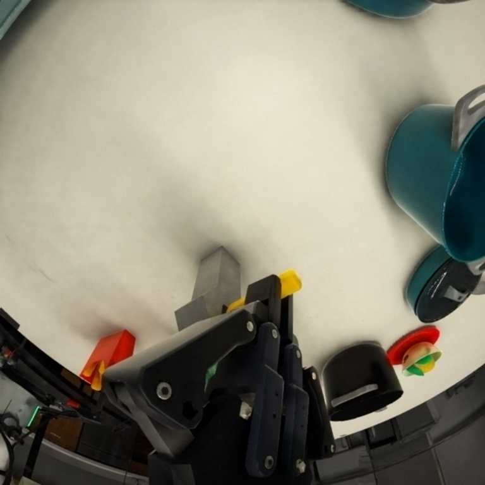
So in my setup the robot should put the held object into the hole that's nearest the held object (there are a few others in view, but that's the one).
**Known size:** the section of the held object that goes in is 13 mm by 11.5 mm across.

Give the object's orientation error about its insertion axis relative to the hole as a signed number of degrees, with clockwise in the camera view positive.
20°
